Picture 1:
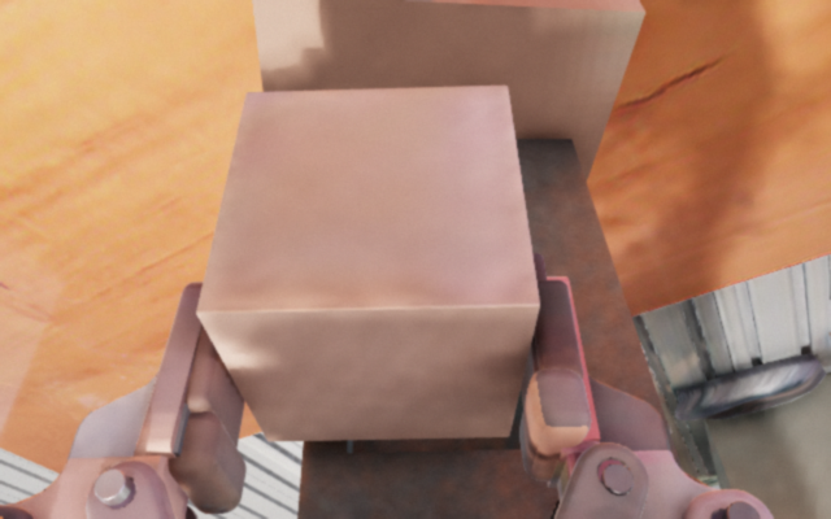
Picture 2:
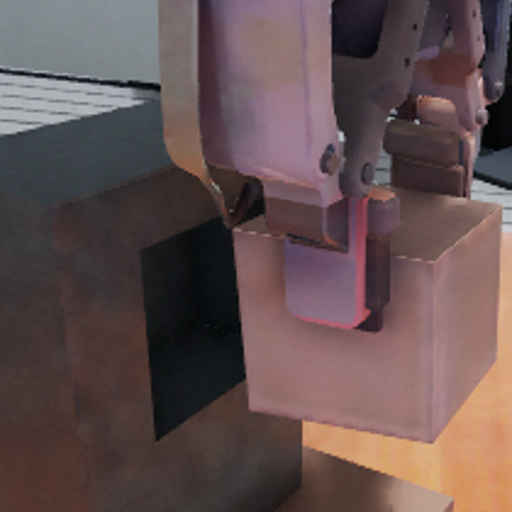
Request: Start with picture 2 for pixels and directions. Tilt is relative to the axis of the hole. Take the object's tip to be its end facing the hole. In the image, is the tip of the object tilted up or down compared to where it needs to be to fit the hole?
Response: down

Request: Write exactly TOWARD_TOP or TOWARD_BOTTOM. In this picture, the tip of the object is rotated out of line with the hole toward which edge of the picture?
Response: TOWARD_BOTTOM

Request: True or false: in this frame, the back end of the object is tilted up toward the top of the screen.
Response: True

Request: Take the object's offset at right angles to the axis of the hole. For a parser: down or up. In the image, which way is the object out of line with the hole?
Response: up

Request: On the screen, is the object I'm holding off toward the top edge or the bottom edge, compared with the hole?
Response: top

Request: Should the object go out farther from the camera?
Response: No

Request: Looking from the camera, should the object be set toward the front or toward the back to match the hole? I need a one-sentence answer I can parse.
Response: It should be set toward the front.

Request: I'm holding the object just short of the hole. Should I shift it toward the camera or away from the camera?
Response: I should shift it toward the camera.

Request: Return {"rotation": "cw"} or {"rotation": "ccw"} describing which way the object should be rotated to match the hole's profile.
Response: {"rotation": "ccw"}

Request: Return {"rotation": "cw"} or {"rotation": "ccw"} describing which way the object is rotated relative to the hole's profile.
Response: {"rotation": "cw"}

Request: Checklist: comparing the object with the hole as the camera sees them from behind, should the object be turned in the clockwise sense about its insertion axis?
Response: No
